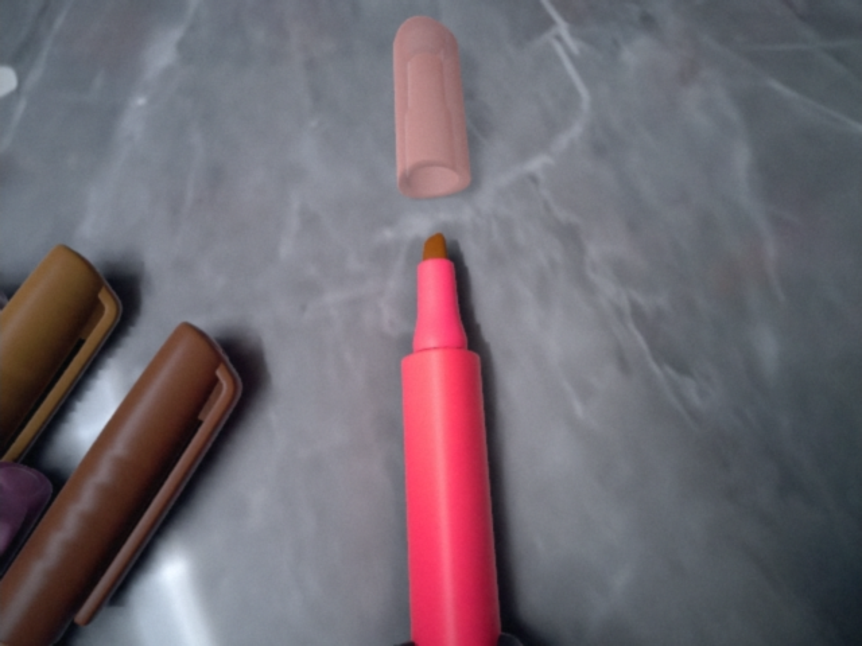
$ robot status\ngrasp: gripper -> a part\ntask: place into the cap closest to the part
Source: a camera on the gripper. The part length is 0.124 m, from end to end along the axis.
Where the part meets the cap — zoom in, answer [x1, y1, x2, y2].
[310, 110, 590, 390]
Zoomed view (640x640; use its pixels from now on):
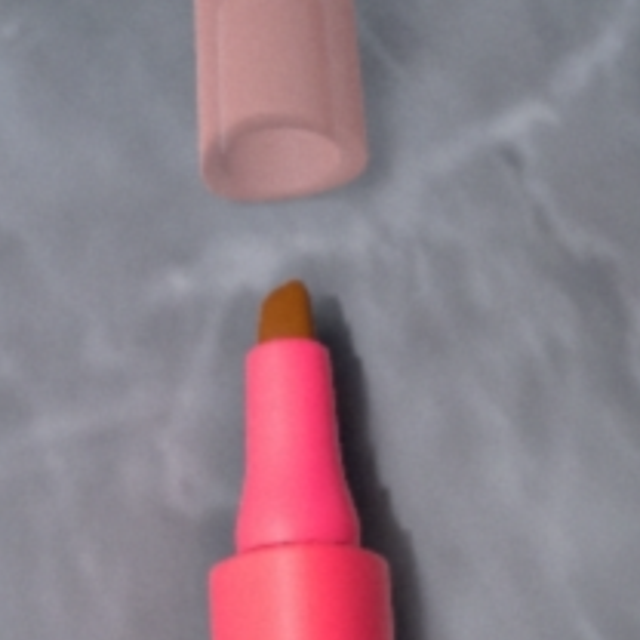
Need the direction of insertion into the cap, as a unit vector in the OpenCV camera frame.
[-0.05, -0.96, 0.26]
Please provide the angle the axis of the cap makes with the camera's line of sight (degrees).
59.7°
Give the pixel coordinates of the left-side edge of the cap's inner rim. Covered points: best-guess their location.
(221, 166)
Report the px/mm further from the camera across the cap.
5.7
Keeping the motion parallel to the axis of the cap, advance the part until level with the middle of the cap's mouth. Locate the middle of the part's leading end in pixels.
(281, 173)
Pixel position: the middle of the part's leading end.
(288, 279)
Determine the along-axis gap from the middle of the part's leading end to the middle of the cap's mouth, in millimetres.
11 mm
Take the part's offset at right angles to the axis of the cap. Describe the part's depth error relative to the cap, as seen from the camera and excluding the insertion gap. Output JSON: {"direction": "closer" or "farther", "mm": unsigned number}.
{"direction": "farther", "mm": 2}
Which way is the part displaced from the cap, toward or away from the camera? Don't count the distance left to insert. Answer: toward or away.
away
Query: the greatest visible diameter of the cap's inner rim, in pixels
116 px
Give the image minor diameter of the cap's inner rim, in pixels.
60 px
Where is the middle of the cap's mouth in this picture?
(279, 162)
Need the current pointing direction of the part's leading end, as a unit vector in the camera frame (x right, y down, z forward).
[-0.05, -0.96, 0.27]
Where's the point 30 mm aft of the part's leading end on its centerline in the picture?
(307, 604)
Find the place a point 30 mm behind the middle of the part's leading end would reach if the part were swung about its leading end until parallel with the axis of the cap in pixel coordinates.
(308, 605)
